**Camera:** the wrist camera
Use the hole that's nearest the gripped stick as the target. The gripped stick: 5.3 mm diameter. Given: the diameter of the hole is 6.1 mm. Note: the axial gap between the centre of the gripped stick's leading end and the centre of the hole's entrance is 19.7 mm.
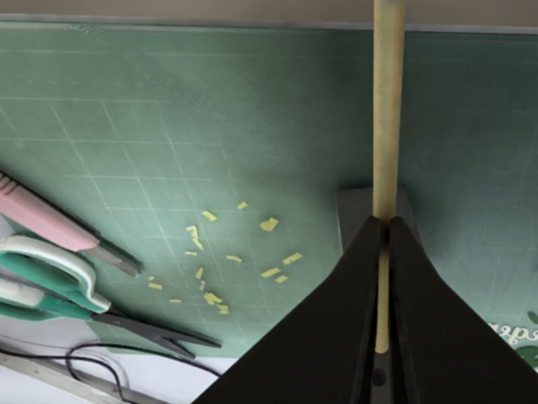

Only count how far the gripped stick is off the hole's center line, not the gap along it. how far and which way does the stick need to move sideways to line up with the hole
0.6 mm left

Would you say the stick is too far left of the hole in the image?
No

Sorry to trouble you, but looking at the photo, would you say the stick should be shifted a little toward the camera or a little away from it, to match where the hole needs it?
toward

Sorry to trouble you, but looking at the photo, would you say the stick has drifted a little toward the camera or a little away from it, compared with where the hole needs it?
away

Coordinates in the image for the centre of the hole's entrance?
(378,377)

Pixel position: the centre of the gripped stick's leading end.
(380,345)

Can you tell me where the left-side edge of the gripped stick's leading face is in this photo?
(372,345)

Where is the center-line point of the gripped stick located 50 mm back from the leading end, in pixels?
(383,255)

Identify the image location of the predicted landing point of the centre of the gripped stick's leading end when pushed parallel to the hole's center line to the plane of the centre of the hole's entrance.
(380,371)

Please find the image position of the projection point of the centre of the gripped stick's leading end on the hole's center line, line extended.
(378,351)
